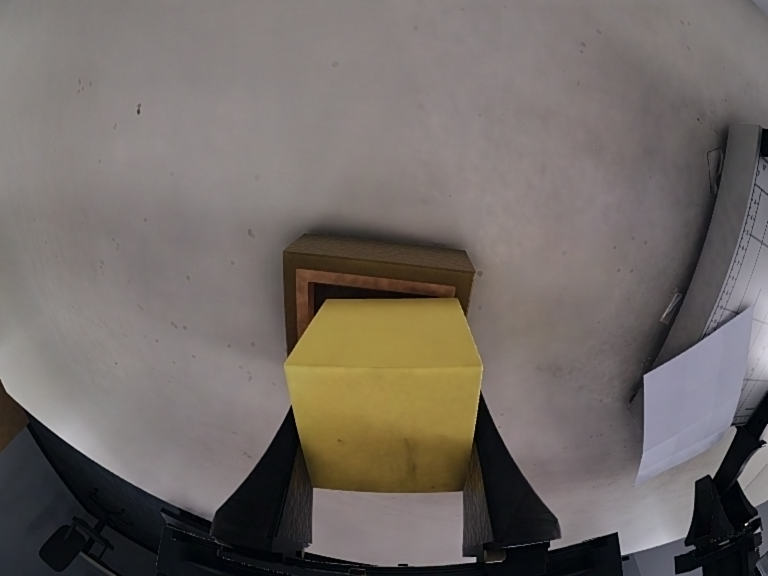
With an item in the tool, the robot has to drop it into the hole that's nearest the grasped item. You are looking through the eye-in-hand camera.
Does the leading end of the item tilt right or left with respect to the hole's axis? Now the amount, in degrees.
0°

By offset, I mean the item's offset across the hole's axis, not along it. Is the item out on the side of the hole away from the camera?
Yes

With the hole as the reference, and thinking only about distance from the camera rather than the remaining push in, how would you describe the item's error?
Further from the camera than the target

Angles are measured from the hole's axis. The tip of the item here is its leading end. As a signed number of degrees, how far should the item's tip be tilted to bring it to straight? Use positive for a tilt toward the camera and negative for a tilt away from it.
+5°

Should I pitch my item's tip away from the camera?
No.

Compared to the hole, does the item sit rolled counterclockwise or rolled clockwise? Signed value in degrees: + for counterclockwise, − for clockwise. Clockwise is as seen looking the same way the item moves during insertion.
7

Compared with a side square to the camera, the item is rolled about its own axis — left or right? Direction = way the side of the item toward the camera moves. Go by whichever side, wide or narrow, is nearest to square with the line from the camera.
left

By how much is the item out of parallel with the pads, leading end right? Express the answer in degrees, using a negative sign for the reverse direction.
2

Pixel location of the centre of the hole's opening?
x=369, y=345

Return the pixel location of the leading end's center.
x=392, y=356

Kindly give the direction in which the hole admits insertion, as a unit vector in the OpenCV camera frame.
[0.08, -0.39, 0.92]

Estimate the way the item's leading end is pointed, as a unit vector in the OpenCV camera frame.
[0.07, -0.31, 0.95]

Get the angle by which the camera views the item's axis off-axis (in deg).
30

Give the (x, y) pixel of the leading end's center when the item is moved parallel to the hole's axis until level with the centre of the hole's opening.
x=393, y=352
